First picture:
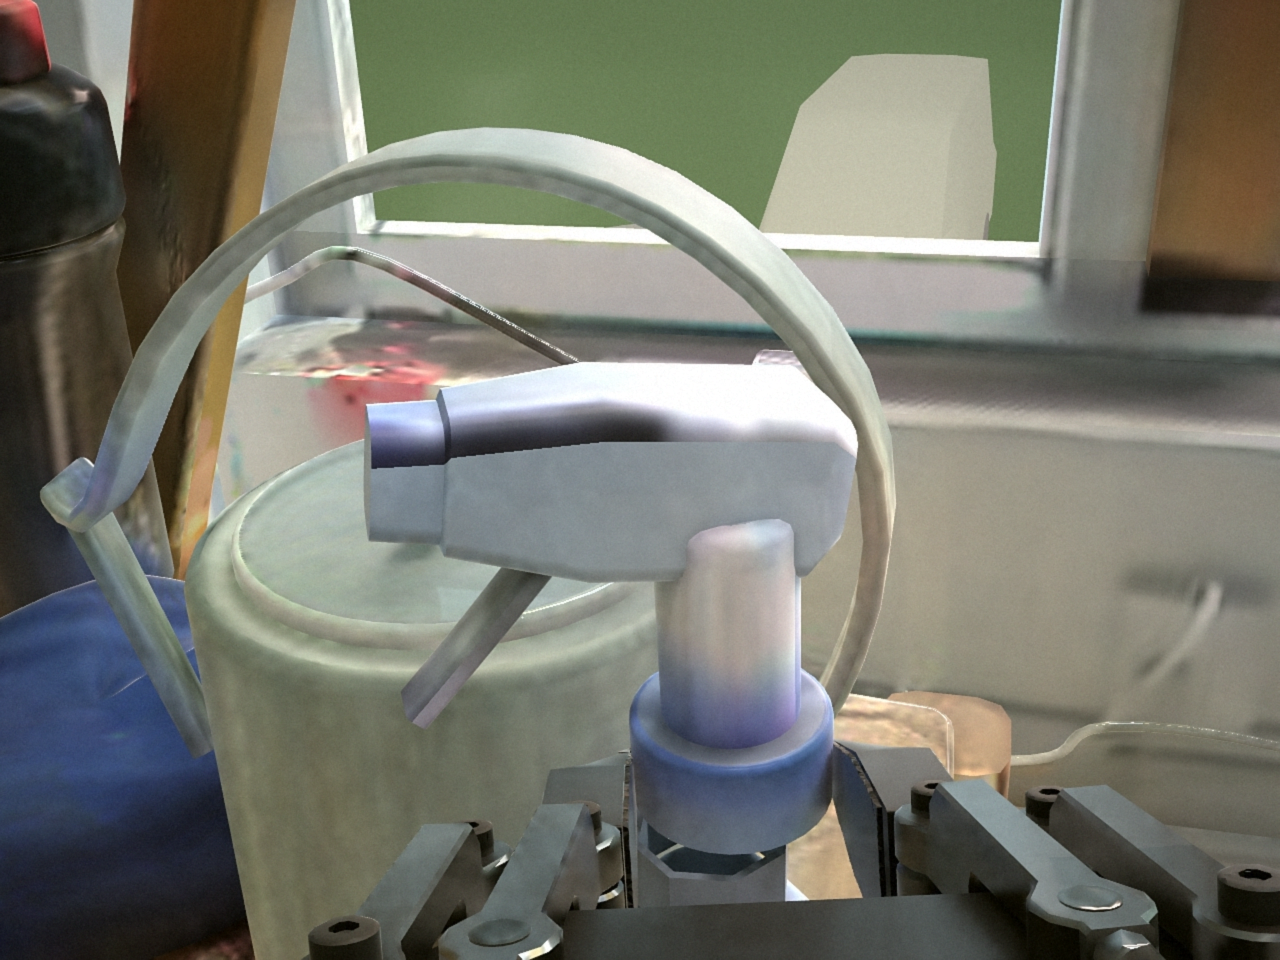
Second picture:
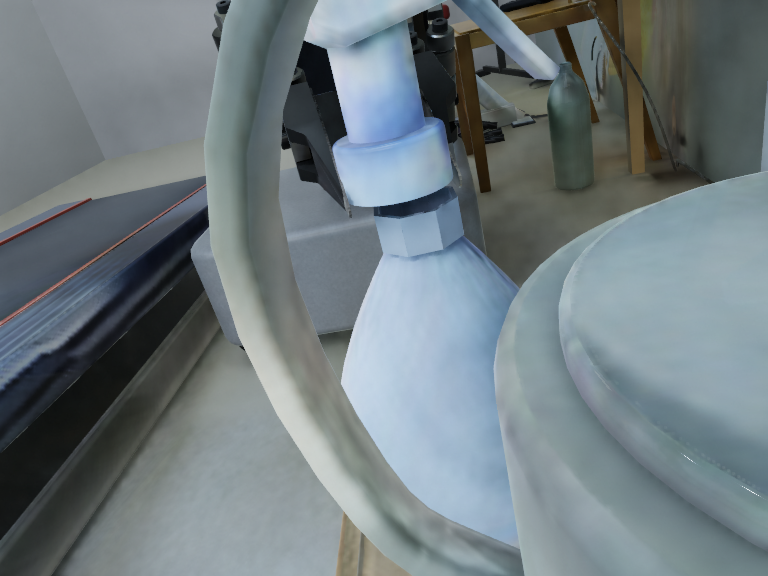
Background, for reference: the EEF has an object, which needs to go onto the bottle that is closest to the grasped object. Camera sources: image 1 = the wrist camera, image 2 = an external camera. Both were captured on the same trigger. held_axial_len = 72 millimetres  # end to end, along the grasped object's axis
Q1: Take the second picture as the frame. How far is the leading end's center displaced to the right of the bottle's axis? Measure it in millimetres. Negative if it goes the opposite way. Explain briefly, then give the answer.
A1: Leading end at (398, 186), bottle at (413, 200)
Gap along the axis ≈ 6.4 mm
Pushed straight on, it lands at (403, 206)
Its miss has a component of 11.7 px left
Scale that way ≈ 3.34 px/mm
Offset = 11.7 / 3.34 = 3.5 mm
Answer: -3.5
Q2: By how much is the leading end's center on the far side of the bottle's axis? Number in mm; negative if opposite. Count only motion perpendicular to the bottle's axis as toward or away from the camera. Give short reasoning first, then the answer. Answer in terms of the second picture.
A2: The second picture: leading end at (398, 186), bottle at (413, 200)
The first picture: leading end at (732, 785), bottle at (710, 826)
Let g be the gap along the axis, d the offset away from the second picture's camera, and s the offset to the right in the second picture
s ≈ -3.5 mm
In the second picture it looks 5.2 mm out along the axis: 0.95 g + 0.32 d = 5.2
In the first picture it looks 6.4 mm out along the axis: 0.76 g - 0.65 d + 0.07 s = 6.4
Solving: g = 6.4 mm, d = -2.7 mm
Answer: -2.7
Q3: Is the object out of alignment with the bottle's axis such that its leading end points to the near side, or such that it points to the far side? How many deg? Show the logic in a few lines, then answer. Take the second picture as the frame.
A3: If it were straight, the object would be seen about 73° from end-on
It's seen about 74° from end-on
Its upper end leans 74 - 73 = 1° to the far side, so its leading end points to the near side
Answer: 1 degree to the near side
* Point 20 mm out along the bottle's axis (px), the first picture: (708, 726)
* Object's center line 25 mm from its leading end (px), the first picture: (729, 657)
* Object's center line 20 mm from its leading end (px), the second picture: (384, 117)
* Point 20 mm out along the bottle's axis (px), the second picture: (399, 135)
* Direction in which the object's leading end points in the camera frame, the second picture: [0.21, 0.88, 0.43]
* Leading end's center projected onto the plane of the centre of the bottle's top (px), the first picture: (732, 816)
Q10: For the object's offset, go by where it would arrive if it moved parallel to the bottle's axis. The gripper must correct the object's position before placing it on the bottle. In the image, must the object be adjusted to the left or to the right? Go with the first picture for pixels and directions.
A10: To the left
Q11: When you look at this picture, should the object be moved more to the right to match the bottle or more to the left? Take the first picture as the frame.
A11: left
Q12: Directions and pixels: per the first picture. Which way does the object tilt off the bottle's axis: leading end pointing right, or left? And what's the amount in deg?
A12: 1 degree right
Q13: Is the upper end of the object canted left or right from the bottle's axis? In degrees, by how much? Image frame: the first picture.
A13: 1 degree left
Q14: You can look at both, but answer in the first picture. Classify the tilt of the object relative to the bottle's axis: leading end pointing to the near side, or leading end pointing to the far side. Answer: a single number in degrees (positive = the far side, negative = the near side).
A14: 1
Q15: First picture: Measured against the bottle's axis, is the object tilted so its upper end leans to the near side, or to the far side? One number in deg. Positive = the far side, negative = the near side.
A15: -1
